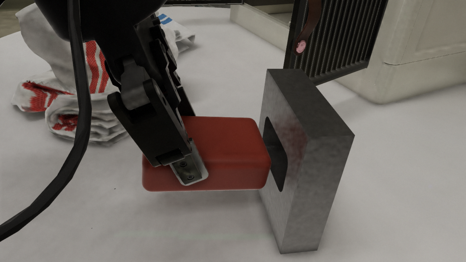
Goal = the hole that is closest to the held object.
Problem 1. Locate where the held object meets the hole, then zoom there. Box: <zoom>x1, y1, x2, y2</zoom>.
<zoom>180, 40, 340, 200</zoom>
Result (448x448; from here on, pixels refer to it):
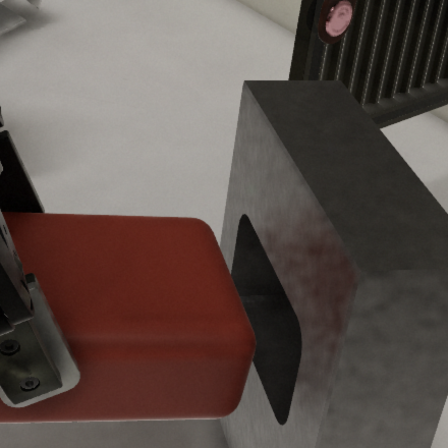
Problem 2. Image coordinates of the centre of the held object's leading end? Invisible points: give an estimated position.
[226, 313]
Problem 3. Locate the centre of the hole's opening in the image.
[261, 314]
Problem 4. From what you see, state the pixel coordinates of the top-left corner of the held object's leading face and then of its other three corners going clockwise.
[213, 223], [262, 341], [241, 413], [197, 290]
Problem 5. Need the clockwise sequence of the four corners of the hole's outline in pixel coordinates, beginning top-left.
[241, 203], [305, 334], [283, 437], [227, 298]
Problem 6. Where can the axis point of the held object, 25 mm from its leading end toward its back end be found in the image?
[148, 313]
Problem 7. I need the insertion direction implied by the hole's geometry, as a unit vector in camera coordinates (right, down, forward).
[0.98, -0.03, 0.19]
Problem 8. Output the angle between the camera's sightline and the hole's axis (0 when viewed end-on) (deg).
73 deg
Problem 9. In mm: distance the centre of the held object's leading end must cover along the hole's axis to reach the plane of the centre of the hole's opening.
10.1 mm
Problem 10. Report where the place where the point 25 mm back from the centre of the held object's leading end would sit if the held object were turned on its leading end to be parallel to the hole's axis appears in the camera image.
[147, 317]
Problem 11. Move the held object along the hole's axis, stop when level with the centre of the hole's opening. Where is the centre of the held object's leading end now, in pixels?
[258, 312]
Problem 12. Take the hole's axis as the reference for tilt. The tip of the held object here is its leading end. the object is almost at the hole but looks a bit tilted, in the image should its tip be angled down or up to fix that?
its tip should be angled up.
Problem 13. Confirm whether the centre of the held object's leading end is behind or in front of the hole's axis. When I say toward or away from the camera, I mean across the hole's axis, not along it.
Behind
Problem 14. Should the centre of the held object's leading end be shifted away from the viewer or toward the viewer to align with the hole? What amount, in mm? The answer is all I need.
Toward, 3.6 mm
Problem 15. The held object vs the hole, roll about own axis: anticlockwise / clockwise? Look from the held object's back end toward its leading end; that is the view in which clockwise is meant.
Clockwise
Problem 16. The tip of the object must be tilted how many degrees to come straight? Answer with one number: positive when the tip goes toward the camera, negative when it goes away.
+3°
